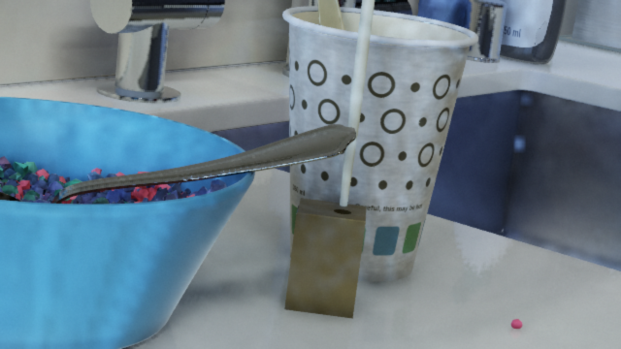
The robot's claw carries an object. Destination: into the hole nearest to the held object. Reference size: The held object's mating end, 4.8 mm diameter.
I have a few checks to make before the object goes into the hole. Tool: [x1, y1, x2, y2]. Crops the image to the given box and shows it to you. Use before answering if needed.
[300, 140, 400, 240]
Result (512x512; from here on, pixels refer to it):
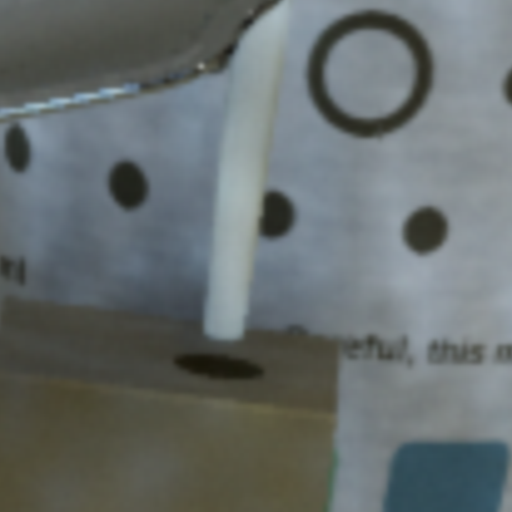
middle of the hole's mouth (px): (218, 366)
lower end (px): (222, 336)
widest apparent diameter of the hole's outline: 91 px
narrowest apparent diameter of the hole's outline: 23 px
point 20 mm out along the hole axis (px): (249, 132)
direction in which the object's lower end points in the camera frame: [-0.11, 0.97, 0.23]
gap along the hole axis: 2.2 mm
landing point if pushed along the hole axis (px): (219, 362)
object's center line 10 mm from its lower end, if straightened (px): (237, 220)
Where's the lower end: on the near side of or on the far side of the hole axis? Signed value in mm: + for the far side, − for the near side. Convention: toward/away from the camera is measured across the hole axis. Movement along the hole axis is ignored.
1.5
